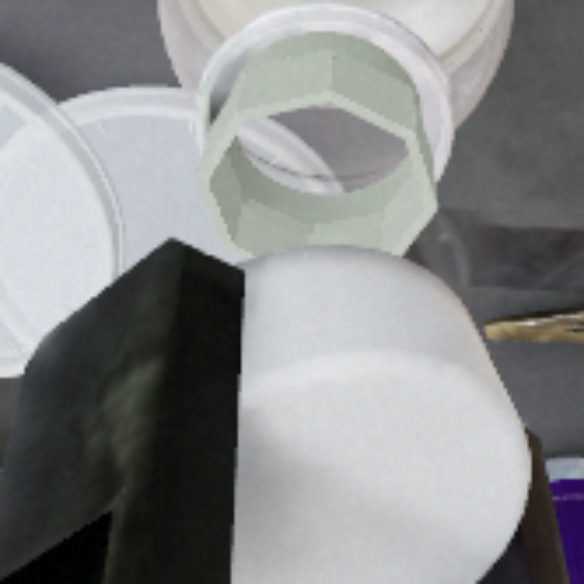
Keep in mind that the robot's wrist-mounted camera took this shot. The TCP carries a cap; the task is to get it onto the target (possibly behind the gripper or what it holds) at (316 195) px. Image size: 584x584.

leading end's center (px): (298, 400)
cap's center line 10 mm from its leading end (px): (323, 491)
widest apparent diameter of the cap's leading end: 387 px
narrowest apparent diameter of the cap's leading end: 280 px
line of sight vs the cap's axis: 47°
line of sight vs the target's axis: 38°
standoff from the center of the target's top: 32 mm
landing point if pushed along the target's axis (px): (317, 183)
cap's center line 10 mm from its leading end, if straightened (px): (289, 498)

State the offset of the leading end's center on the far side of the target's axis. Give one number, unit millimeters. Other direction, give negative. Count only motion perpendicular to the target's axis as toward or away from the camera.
-2

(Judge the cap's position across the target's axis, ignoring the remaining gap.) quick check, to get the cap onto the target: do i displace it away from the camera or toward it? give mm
away from the camera, 2 mm

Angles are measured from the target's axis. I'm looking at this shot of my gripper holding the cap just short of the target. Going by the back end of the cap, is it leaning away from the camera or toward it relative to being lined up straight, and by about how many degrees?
Toward the camera, 4°

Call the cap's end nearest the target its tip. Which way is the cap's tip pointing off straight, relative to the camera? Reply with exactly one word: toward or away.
away

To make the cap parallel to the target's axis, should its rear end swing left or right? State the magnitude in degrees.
16° left

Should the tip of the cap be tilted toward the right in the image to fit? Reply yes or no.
yes
